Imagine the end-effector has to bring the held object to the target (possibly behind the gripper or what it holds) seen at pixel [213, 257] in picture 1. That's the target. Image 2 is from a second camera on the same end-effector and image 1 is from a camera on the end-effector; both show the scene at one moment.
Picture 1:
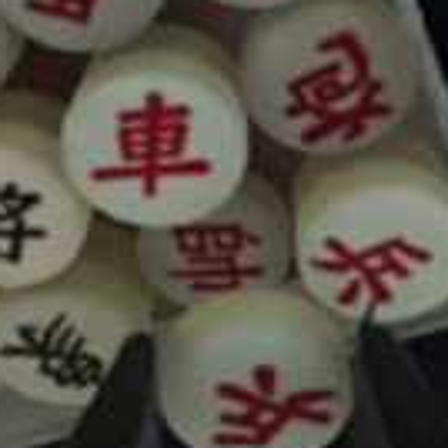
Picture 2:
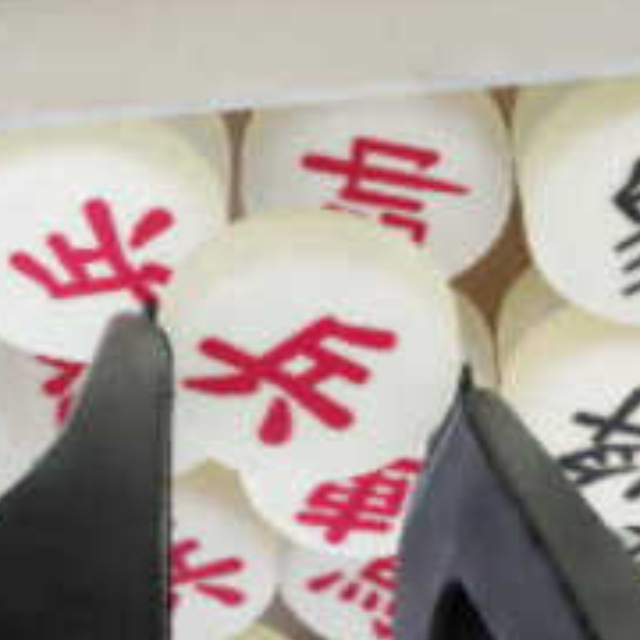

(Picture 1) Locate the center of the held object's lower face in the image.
(256, 350)
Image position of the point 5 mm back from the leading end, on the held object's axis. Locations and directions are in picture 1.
(255, 380)
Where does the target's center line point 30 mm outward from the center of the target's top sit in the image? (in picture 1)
(201, 421)
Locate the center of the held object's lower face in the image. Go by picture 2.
(307, 313)
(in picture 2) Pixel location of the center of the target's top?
(377, 203)
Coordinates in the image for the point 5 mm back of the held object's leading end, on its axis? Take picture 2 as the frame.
(307, 351)
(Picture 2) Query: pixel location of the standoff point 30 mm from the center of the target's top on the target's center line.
(385, 424)
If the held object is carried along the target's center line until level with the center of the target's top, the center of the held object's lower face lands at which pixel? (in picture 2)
(307, 184)
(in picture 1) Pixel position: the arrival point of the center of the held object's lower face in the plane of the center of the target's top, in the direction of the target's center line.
(255, 258)
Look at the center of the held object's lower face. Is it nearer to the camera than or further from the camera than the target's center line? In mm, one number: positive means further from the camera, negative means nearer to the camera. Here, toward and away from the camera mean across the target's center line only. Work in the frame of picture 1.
+0.1
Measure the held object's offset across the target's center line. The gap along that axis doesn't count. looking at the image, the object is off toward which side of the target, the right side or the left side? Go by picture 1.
the right side
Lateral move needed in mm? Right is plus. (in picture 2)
6.7 mm
